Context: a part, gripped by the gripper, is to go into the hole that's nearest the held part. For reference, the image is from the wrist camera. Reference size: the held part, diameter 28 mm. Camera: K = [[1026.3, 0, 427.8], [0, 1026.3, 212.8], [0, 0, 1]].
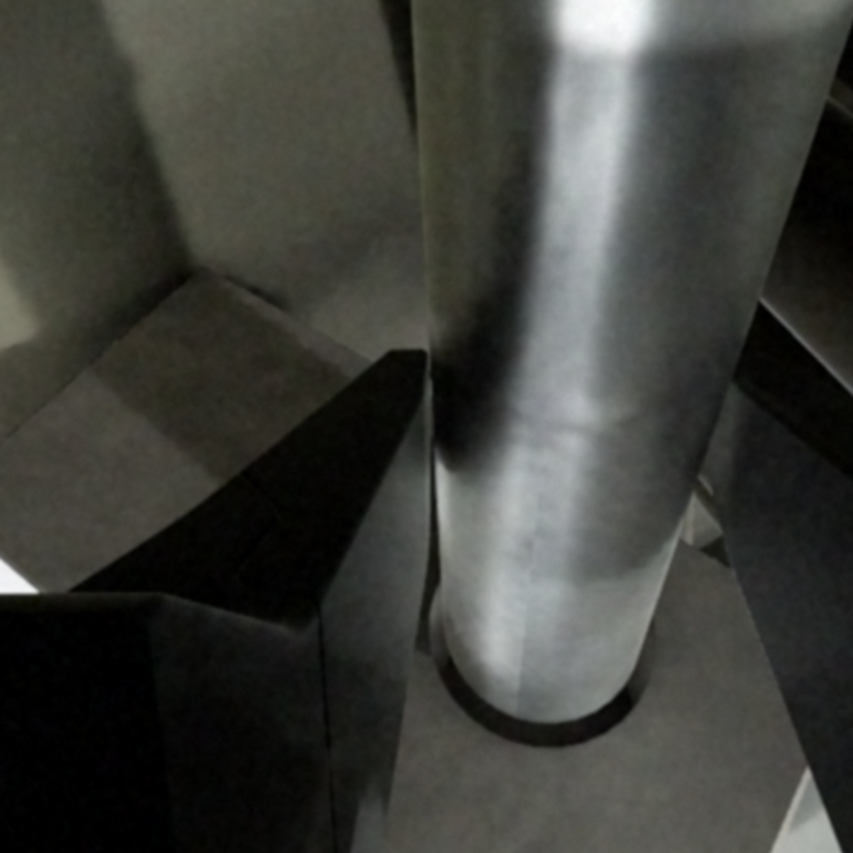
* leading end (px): [541, 620]
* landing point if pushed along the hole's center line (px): [541, 625]
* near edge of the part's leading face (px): [531, 724]
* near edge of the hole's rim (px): [530, 746]
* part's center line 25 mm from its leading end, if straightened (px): [549, 535]
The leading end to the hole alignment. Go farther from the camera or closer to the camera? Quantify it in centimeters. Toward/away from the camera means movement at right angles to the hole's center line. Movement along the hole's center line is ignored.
0.0 cm
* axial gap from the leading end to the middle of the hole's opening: 0.1 cm
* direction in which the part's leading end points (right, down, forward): [0.03, 0.67, 0.74]
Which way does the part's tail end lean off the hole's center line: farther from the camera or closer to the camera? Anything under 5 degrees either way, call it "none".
none
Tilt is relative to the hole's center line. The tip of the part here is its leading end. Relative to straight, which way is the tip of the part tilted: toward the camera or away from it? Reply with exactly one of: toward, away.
away
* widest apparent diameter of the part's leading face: 204 px
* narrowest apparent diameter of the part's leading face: 190 px
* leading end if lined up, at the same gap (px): [542, 622]
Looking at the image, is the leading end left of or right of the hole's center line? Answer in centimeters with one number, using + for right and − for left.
0.0
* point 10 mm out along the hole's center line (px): [544, 595]
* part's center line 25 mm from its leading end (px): [551, 544]
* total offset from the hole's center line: 0.0 cm
